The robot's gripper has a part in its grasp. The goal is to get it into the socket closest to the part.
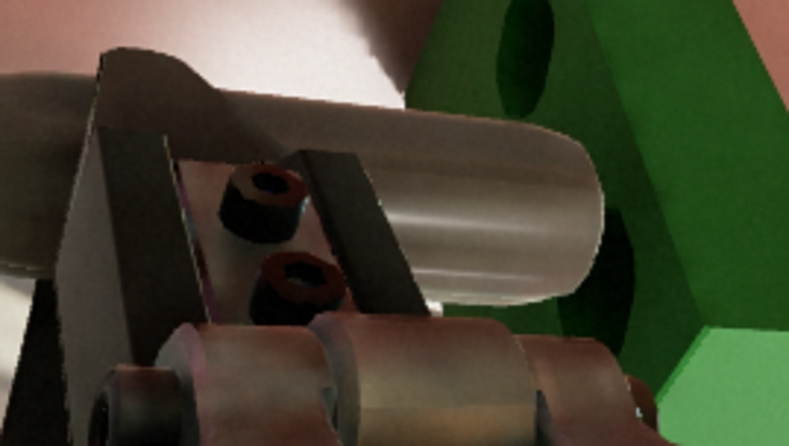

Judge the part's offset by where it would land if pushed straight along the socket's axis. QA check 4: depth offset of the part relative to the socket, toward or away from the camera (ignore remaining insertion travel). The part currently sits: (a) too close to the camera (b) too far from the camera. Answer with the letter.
a
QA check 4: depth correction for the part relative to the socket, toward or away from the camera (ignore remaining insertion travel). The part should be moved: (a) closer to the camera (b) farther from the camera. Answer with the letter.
b
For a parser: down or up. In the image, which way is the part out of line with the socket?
up
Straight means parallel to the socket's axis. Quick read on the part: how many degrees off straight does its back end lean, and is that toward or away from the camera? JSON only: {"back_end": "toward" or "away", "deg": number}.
{"back_end": "toward", "deg": 6}
